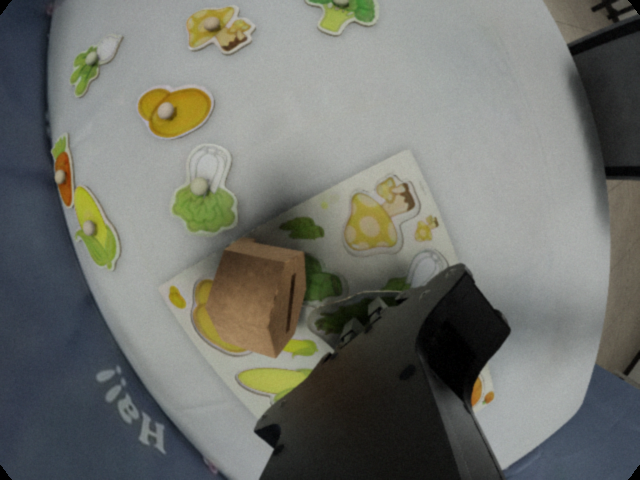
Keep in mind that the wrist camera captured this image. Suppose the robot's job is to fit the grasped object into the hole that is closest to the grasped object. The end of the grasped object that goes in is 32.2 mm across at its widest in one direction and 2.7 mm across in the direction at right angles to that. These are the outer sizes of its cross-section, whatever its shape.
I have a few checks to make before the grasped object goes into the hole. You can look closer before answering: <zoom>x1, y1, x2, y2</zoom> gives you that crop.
<zoom>240, 230, 380, 370</zoom>
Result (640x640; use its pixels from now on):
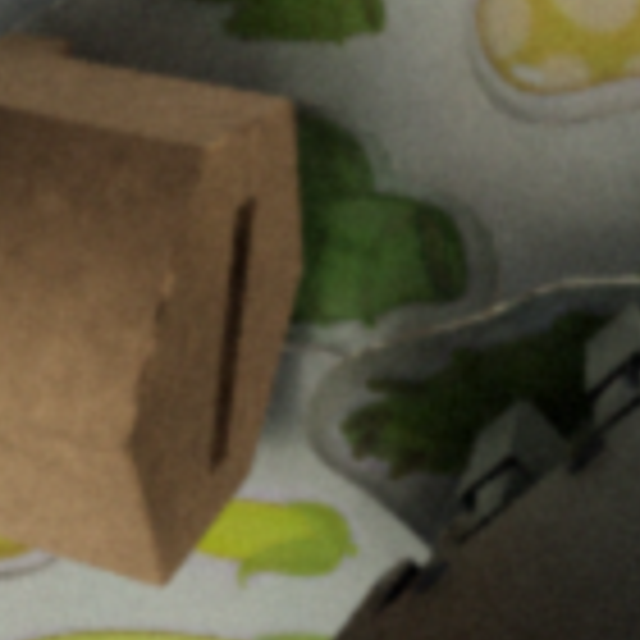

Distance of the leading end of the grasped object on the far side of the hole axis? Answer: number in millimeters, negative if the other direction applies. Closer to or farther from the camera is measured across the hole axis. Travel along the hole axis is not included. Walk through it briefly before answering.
Leading end at [307, 409], hole at [231, 339]
Gap along the axis ≈ 11.7 mm
Pushed straight in, it lands at [217, 388]
Its miss has a component of 2.0 px toward the camera
Scale that way ≈ 2.17 px/mm
Offset = 2.0 / 2.17 = 0.9 mm
So: -0.9

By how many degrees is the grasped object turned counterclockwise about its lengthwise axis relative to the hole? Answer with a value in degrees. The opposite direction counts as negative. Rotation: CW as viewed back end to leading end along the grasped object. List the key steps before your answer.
Across its leading end, its midline runs from [302, 445] to [312, 373]
Matched to the hole, that would run from [303, 443] to [311, 375]
So it's rolled about 7° clockwise
So: -7

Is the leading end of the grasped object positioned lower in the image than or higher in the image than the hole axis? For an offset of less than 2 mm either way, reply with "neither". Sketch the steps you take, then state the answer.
Leading end at [307, 409], hole at [231, 339]
Gap along the axis ≈ 11.7 mm
Pushed straight in, it lands at [217, 388]
Its miss has a component of 50.6 px down in the image
Scale that way ≈ 7.9 px/mm
Offset = 50.6 / 7.9 = 6.4 mm
So: lower

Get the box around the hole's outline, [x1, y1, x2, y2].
[208, 194, 256, 478]

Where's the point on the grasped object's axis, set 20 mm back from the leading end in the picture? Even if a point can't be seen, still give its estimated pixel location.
[467, 441]

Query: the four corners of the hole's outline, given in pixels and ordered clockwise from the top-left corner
[237, 208], [256, 194], [227, 454], [208, 478]

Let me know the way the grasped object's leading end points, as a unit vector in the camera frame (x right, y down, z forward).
[-0.97, -0.14, 0.21]

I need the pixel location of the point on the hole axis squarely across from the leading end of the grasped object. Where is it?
[320, 360]
